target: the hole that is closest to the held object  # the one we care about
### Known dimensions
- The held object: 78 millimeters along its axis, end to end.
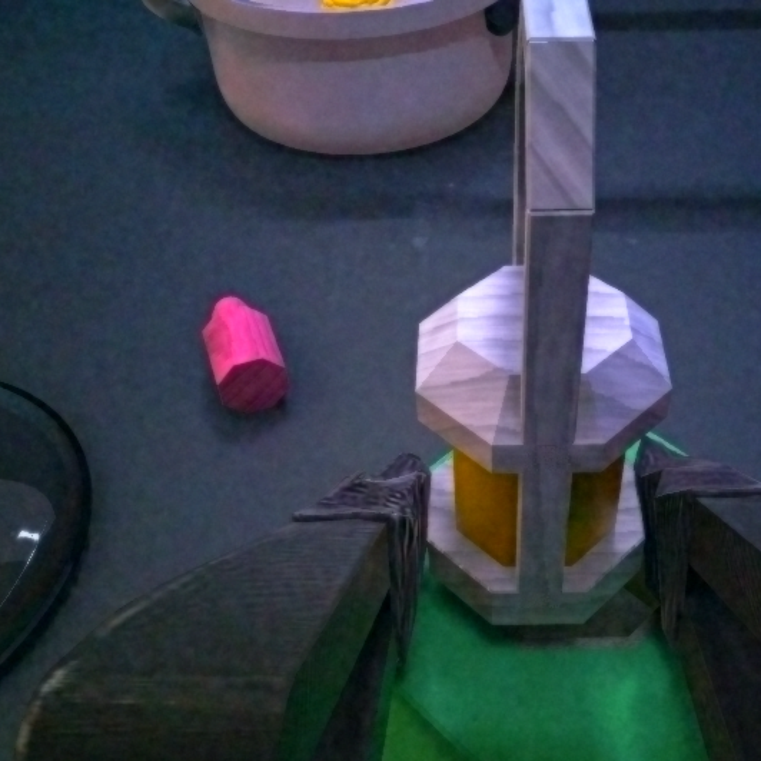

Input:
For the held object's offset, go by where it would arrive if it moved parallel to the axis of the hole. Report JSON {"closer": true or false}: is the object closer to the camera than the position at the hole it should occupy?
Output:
{"closer": true}

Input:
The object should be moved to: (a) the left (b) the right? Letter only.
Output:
b
